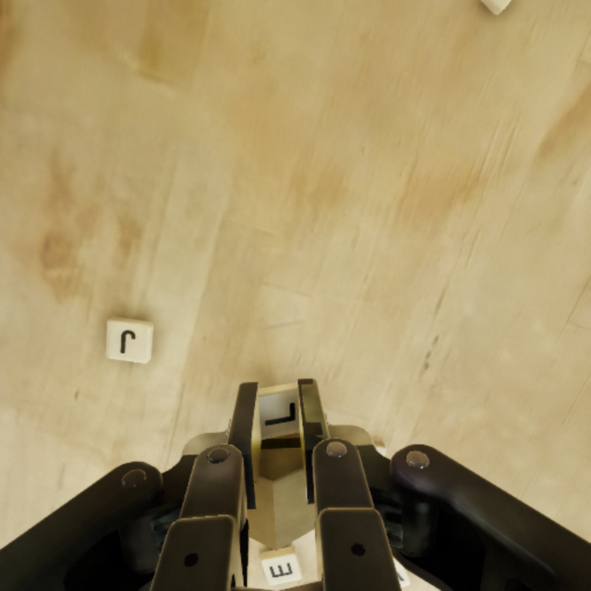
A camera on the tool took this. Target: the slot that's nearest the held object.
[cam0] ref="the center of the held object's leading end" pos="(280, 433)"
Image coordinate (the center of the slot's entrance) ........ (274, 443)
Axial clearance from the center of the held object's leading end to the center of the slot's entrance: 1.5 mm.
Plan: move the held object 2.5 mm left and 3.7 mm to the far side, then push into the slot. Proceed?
No. That move goes the wrong way. Twist the held object 14 degrees clockwise, as seen from its rear end. Shift the held object 2.5 mm left and 3.7 mm to the near side. Then guide it straight in.

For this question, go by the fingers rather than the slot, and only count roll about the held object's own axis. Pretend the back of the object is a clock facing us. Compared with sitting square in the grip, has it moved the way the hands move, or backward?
It has moved backward, 14°.

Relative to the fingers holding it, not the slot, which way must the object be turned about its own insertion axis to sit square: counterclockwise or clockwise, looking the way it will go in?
Clockwise
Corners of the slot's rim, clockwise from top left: (247, 439), (301, 437), (302, 447), (246, 449)
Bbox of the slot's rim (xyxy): [246, 437, 302, 449]
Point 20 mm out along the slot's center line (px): (272, 394)
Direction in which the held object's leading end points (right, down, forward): [0.04, 0.97, 0.25]
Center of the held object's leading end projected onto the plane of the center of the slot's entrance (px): (280, 436)
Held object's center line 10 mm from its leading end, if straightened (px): (279, 409)
